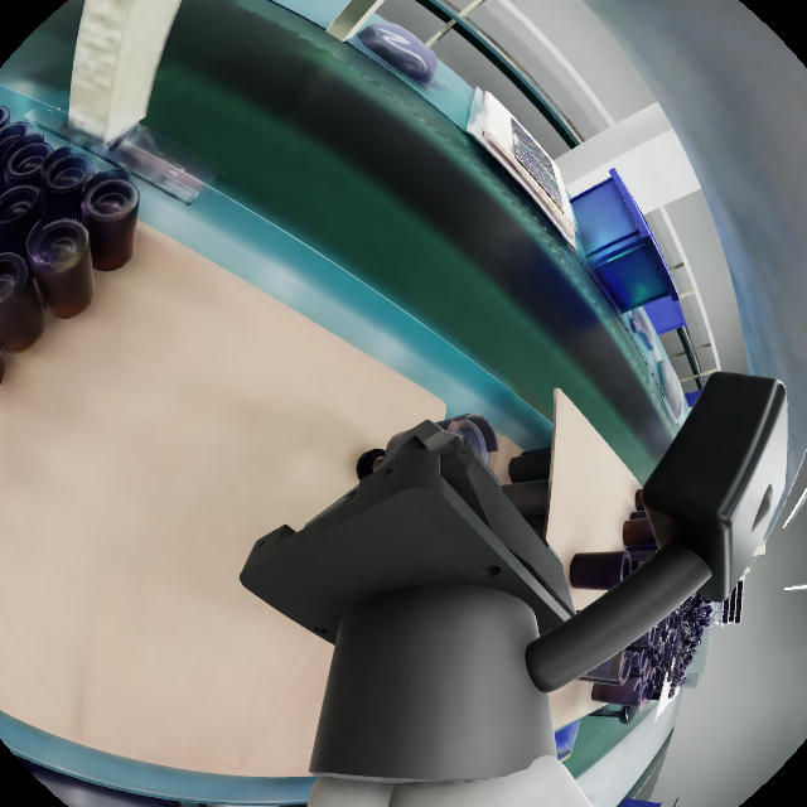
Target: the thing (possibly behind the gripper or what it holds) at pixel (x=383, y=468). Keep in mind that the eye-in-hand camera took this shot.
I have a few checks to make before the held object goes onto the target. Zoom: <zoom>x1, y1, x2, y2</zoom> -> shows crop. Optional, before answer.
<zoom>320, 360, 500, 540</zoom>
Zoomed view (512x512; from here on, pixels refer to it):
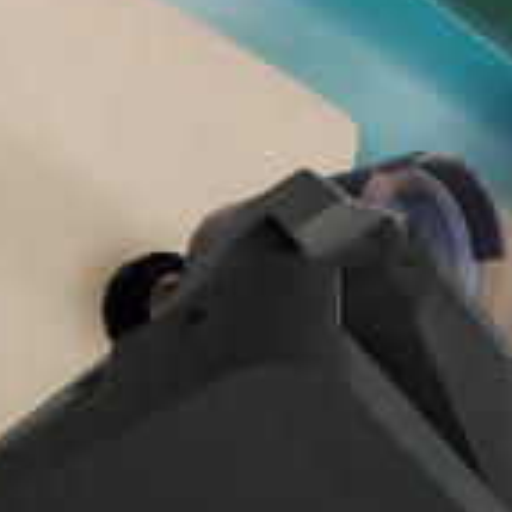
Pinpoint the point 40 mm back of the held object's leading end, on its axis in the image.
(405, 253)
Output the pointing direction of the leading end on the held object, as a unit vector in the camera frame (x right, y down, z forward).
[-0.64, 0.23, 0.74]
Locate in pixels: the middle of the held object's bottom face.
(245, 283)
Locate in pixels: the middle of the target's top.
(178, 307)
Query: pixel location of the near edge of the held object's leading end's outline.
(182, 294)
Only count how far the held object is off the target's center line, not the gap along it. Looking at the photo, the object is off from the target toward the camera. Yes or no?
Yes
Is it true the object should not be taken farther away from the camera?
No
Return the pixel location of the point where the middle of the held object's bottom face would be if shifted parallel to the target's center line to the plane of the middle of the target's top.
(165, 298)
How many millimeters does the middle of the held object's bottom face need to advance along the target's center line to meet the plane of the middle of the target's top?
26.7 mm
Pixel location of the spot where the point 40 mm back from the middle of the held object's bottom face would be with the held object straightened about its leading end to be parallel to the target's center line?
(403, 250)
